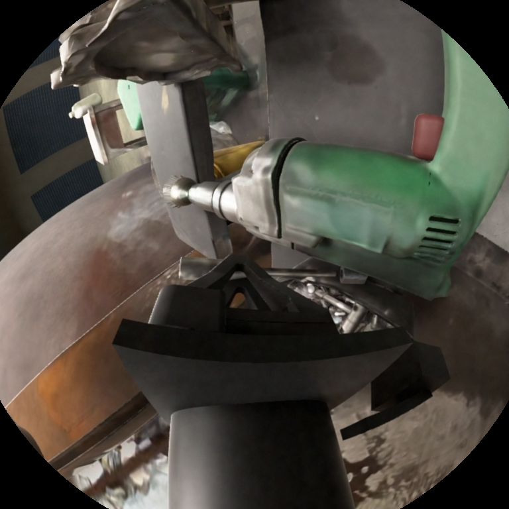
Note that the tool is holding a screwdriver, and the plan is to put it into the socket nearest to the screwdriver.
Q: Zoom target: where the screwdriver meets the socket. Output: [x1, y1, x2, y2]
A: [280, 230, 380, 330]
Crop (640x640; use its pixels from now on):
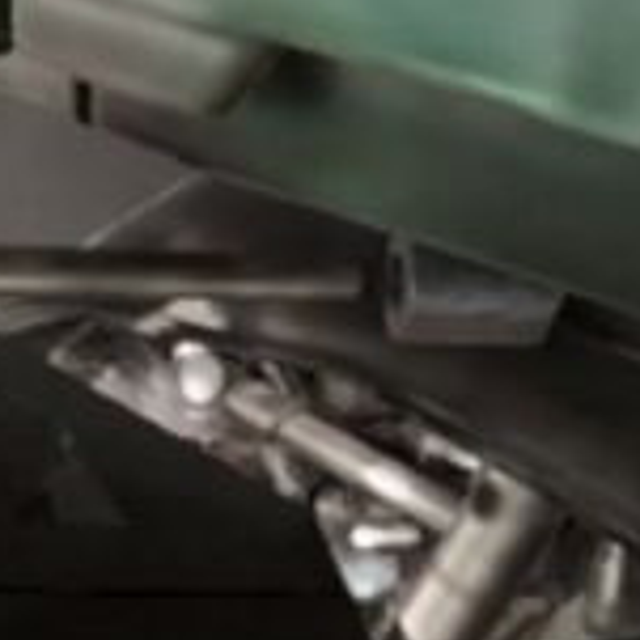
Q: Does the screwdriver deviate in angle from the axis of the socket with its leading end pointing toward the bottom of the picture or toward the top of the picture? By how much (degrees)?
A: 1° up
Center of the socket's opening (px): (397, 283)
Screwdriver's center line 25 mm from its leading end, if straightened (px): (183, 271)
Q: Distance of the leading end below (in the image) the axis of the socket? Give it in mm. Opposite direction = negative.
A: -0.4
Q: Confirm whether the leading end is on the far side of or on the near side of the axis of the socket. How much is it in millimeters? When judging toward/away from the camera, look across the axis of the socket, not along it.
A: Unclear from this view: somewhere between 3.0 mm to the near side and 8.0 mm to the far side. I'd look again from closer, or from another side.
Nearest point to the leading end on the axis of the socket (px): (368, 282)
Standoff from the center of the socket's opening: 4.0 mm
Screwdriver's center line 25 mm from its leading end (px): (210, 275)
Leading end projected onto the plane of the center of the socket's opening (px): (396, 279)
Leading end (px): (368, 278)
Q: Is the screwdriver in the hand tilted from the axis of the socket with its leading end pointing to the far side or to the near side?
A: Far side
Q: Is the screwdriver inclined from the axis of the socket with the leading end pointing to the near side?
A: No
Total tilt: 26°
